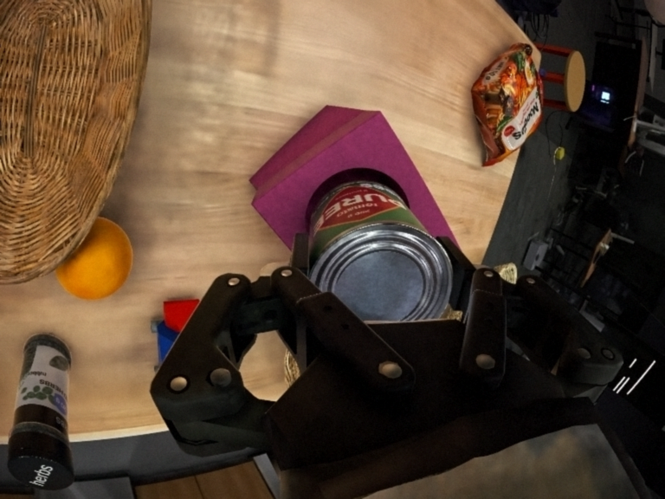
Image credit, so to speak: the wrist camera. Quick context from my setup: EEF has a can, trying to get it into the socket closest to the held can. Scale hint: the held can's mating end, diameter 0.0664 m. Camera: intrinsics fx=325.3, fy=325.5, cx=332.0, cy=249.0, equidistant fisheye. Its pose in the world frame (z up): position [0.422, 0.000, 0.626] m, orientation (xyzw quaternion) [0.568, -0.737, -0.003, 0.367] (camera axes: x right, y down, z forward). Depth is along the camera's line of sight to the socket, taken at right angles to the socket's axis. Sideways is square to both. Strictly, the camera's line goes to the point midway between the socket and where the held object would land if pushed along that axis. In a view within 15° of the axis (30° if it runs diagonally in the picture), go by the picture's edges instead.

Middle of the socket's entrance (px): [359, 221]
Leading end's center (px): [360, 230]
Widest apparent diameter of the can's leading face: 102 px
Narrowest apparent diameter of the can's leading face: 94 px
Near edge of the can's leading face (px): [336, 186]
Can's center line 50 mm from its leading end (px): [373, 267]
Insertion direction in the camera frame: [-0.11, -0.41, 0.90]
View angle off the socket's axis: 22.3°
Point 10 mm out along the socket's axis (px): [362, 226]
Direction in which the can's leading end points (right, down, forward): [-0.05, -0.42, 0.91]
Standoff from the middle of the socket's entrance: 2.7 mm
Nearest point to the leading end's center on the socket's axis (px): [359, 222]
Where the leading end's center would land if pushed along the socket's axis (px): [359, 228]

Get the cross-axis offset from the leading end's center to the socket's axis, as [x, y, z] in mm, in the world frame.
[5.5, -0.2, -0.8]

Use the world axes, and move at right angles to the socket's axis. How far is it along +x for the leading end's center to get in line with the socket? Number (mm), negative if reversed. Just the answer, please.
5.5

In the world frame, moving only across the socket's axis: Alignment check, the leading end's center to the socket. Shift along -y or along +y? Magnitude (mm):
-y, 0.2 mm

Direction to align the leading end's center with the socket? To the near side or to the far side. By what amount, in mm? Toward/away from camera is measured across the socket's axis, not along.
Near side, 5.2 mm

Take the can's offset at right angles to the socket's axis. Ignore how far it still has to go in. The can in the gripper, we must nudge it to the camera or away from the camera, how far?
To the camera, 5.2 mm.

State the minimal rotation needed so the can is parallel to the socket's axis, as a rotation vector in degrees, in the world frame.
[3, 0, 0]

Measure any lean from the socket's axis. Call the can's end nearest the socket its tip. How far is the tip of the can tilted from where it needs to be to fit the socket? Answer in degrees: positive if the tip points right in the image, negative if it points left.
+3.3°
